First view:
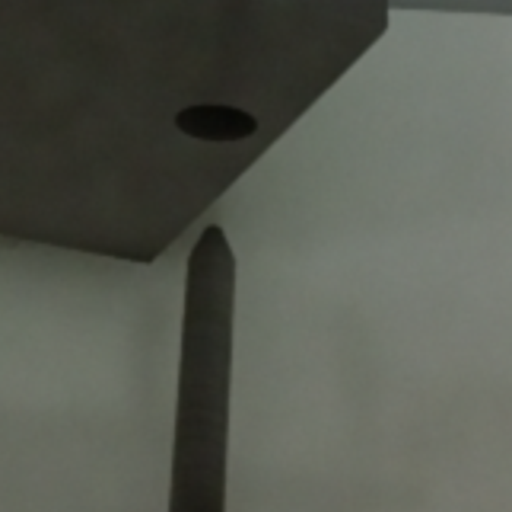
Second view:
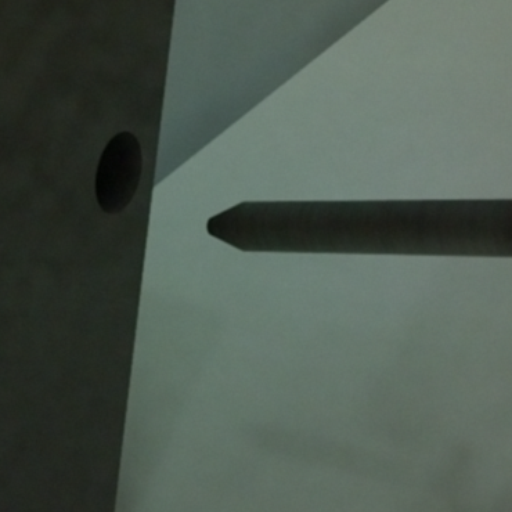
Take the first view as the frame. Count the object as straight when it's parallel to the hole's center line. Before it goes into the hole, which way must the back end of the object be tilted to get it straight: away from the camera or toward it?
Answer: The back end must be tilted 14° away from the camera.
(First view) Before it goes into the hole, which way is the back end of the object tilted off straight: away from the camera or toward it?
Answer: The back end is tilted 14° toward the camera.
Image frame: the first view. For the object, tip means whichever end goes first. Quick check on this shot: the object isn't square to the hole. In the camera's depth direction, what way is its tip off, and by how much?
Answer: Away from the camera, 14°
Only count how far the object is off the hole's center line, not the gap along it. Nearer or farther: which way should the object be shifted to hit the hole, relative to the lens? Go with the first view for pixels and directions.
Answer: Nearer
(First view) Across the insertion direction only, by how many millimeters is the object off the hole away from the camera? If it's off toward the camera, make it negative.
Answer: +5 mm
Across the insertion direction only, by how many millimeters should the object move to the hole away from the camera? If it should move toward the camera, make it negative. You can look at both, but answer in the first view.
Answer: -5 mm
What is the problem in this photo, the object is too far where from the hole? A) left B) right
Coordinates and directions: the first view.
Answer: B
